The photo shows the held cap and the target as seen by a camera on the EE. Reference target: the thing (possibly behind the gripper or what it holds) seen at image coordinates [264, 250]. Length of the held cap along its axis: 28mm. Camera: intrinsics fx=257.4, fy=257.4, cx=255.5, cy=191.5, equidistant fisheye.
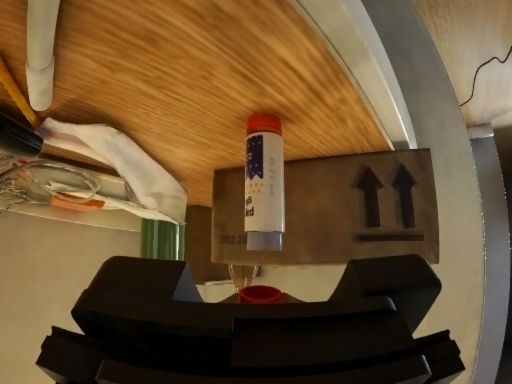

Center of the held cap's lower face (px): (260, 292)
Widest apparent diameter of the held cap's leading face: 43 px
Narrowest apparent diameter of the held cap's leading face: 15 px
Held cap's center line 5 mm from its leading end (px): (260, 299)
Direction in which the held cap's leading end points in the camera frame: [0.02, -1.00, 0.02]
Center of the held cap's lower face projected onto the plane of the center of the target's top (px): (261, 250)
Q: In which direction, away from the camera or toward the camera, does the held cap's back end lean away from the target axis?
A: Away
